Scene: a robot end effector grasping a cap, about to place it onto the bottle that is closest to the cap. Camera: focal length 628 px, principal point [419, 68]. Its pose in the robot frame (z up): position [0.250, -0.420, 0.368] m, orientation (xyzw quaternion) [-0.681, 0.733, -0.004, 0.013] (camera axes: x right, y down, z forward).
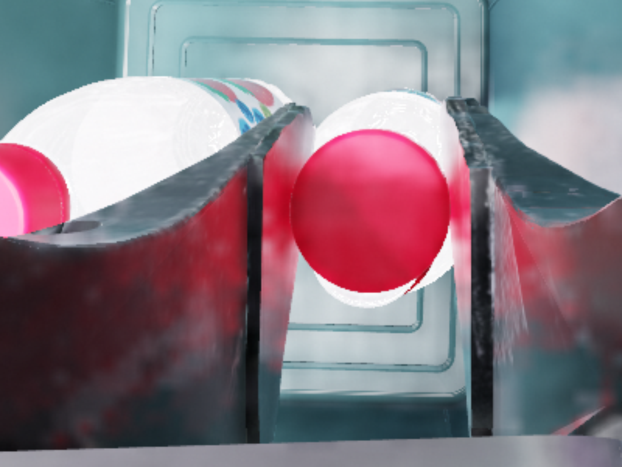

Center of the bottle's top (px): [366, 250]
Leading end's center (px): [375, 203]
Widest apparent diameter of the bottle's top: 116 px
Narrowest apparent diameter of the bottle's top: 114 px
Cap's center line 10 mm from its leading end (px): [370, 208]
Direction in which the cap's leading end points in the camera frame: [0.02, 0.12, 0.99]
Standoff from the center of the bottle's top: 3.2 mm
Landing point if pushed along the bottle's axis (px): [376, 200]

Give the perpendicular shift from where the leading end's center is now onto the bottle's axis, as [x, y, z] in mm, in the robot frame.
[-10.5, 3.0, 0.0]

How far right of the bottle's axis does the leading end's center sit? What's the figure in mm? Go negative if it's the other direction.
2.2

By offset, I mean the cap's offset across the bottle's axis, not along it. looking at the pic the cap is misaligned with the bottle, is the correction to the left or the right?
to the left

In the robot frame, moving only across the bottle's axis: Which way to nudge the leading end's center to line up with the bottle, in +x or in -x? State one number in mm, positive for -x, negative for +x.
10.5

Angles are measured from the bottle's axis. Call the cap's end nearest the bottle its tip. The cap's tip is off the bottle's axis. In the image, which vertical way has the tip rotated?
Down

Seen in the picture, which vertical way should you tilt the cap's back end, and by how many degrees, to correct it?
Down, 5°

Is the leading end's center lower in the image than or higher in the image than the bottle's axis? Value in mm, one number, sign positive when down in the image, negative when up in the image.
-10.7

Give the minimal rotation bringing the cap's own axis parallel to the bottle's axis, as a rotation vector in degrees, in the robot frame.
[0, -5, 0]
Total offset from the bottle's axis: 10.9 mm
